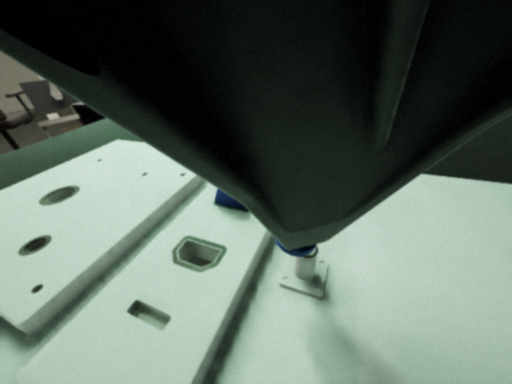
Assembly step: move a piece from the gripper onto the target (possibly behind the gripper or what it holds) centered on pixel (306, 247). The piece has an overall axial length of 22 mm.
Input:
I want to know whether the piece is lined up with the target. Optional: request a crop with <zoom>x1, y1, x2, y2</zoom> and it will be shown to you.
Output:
<zoom>250, 220, 360, 330</zoom>
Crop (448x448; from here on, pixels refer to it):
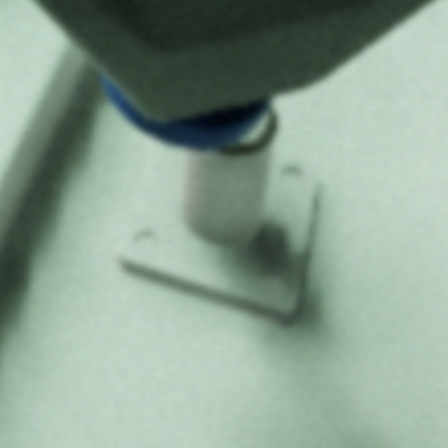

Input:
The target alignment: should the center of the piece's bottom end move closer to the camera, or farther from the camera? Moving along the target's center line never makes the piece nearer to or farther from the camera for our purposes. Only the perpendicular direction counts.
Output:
Farther

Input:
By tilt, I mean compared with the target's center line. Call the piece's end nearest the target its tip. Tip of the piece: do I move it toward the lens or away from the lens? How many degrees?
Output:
Toward the lens, 6°

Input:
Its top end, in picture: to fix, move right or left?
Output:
left

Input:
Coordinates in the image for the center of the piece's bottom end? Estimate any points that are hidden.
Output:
(182, 72)

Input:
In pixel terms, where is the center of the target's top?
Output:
(230, 113)

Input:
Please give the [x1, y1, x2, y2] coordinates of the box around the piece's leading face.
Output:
[96, 1, 269, 153]

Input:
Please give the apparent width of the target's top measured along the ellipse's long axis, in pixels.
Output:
94

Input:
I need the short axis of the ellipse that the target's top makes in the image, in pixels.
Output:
71

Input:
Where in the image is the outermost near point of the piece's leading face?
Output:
(172, 150)

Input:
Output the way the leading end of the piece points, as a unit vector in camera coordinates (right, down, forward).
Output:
[-0.11, 0.71, 0.69]

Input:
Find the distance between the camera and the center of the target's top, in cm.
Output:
8.4 cm

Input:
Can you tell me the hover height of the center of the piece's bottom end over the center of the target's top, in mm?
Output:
10

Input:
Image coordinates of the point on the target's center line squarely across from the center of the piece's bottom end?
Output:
(238, 35)

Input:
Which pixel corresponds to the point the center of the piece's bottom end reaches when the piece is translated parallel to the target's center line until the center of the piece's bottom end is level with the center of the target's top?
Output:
(179, 150)
